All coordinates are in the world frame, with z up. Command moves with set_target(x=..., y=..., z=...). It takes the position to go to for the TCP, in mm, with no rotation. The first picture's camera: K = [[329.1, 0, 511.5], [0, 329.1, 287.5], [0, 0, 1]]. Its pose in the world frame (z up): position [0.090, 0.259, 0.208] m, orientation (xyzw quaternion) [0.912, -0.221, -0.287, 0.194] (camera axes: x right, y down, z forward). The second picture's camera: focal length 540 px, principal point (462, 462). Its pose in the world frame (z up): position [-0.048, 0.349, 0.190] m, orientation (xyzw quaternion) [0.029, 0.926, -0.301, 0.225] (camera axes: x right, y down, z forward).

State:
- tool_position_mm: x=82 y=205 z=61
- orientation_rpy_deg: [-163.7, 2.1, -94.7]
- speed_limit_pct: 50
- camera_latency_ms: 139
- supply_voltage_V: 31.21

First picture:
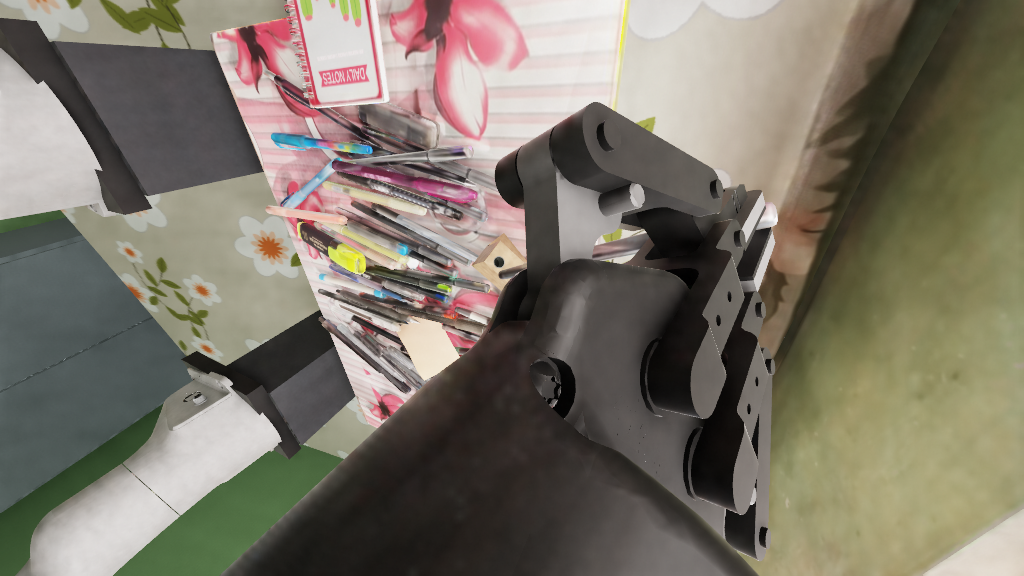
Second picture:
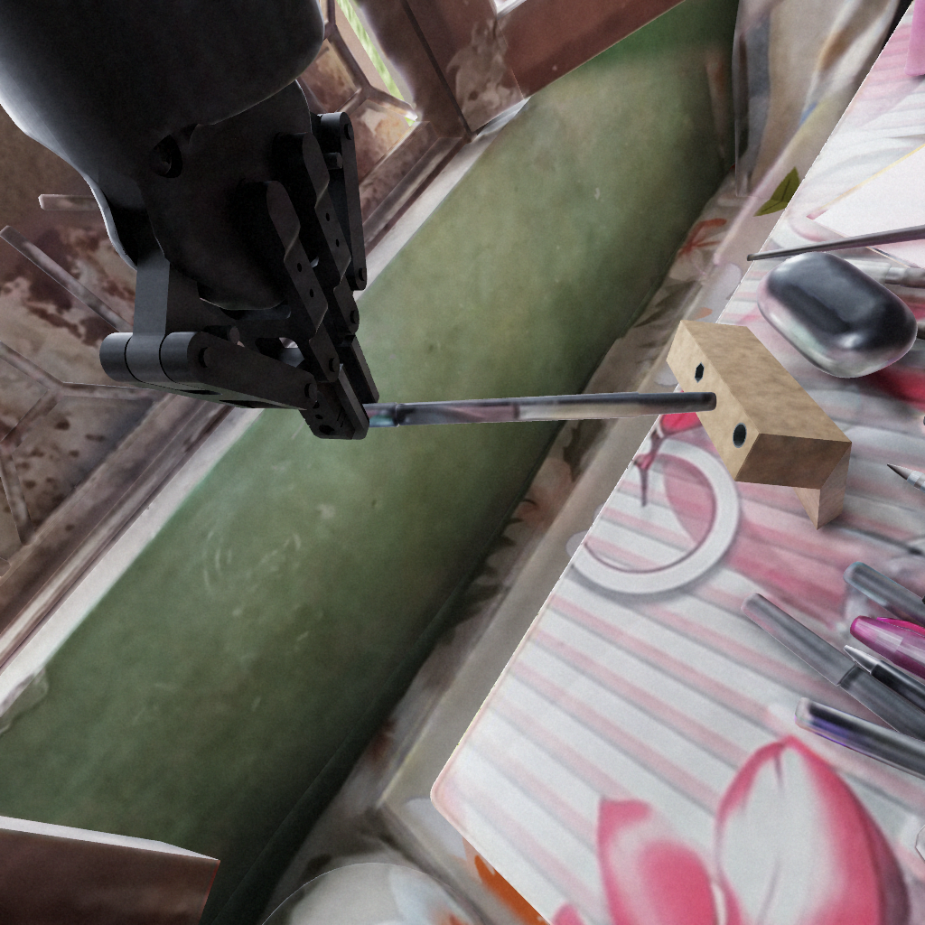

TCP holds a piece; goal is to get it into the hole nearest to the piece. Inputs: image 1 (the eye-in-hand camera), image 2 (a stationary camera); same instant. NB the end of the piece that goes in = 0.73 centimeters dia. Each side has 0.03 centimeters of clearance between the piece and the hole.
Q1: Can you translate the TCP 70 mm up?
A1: set_target(x=82, y=205, z=131)
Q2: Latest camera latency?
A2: 139 ms
